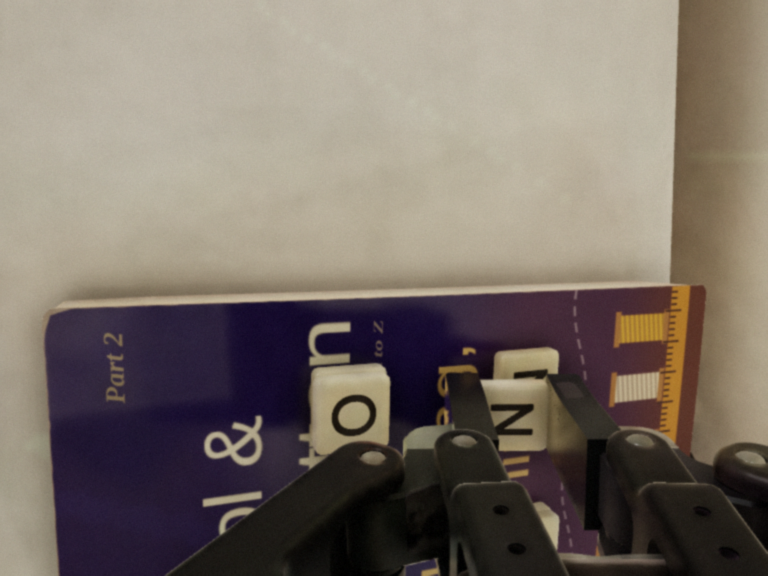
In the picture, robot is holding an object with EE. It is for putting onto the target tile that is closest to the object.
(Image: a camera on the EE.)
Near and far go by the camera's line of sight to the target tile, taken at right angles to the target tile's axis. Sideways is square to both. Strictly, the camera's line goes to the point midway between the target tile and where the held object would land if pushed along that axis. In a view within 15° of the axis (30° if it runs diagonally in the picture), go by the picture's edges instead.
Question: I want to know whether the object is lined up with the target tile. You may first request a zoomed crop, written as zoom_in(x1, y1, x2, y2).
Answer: zoom_in(350, 260, 600, 510)
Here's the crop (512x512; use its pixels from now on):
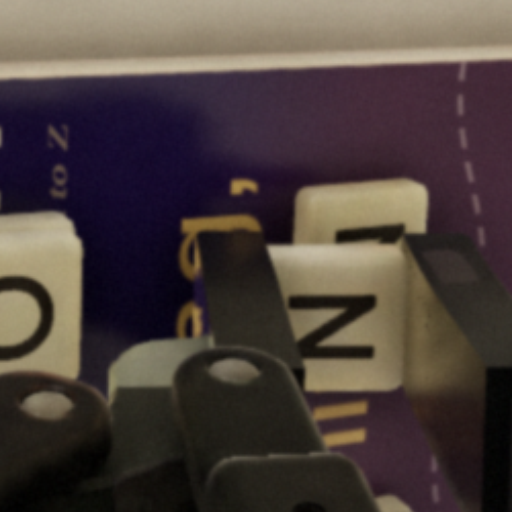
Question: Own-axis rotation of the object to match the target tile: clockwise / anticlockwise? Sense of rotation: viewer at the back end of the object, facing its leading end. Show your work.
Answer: Across its leading end, its midline runs from (252,311) to (399,310)
Matched to the target tile, that would run from (252,308) to (399,314)
So it's rolled about 3° anticlockwise
Answer: Clockwise
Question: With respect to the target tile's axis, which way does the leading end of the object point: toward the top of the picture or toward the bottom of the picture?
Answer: Up
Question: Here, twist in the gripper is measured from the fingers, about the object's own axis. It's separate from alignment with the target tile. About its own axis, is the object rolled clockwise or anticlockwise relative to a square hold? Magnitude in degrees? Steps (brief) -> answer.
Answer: Across its leading end, its midline runs from (252,311) to (399,310)
Square in the fingers, that would run from (252,310) to (399,311)
So it's rolled about 1° anticlockwise
Answer: 1° anticlockwise
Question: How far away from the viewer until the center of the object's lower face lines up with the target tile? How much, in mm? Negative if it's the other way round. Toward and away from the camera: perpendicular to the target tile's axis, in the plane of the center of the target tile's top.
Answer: 6.5
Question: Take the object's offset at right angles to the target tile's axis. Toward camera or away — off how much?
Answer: 6.5 mm toward the camera.
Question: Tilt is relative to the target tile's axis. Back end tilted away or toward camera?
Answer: toward
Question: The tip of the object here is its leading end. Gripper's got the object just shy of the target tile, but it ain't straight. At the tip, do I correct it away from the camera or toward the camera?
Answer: Toward
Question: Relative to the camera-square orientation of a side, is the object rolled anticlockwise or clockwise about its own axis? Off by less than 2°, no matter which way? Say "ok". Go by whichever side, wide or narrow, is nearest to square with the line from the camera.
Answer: Clockwise
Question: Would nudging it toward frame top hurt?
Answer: No
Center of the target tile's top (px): (368,257)
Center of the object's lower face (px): (325,311)
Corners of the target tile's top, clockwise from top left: (310,194), (432,183), (424,316), (304,331)
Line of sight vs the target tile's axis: 38°
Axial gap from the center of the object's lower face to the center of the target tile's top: 6.2 mm
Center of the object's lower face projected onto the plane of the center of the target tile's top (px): (301,295)
